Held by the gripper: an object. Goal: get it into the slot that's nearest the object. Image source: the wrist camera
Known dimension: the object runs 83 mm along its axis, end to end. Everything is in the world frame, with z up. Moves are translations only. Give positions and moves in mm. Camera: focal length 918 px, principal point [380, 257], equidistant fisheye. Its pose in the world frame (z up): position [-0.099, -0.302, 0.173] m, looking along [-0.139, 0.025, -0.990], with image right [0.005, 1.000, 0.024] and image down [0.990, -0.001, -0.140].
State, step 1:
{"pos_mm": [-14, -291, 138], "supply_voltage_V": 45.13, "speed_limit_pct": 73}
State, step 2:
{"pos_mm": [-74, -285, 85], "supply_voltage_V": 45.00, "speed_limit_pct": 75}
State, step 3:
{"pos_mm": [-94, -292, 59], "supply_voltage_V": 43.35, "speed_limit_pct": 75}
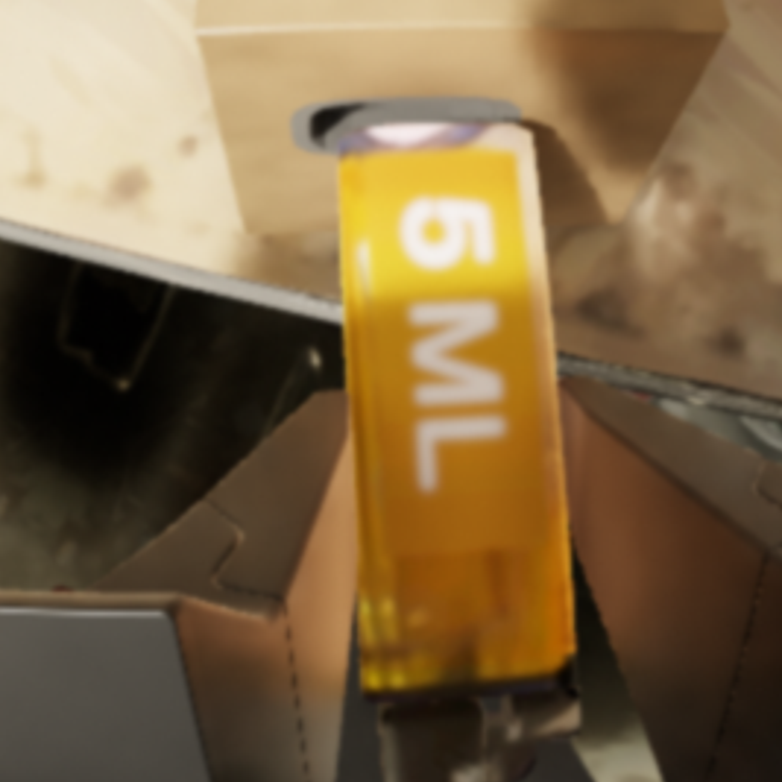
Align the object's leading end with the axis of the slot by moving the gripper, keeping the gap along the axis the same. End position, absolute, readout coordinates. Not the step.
[-92, -295, 53]

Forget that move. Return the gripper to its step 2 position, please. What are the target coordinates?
[-74, -285, 85]

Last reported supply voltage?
43.35 V
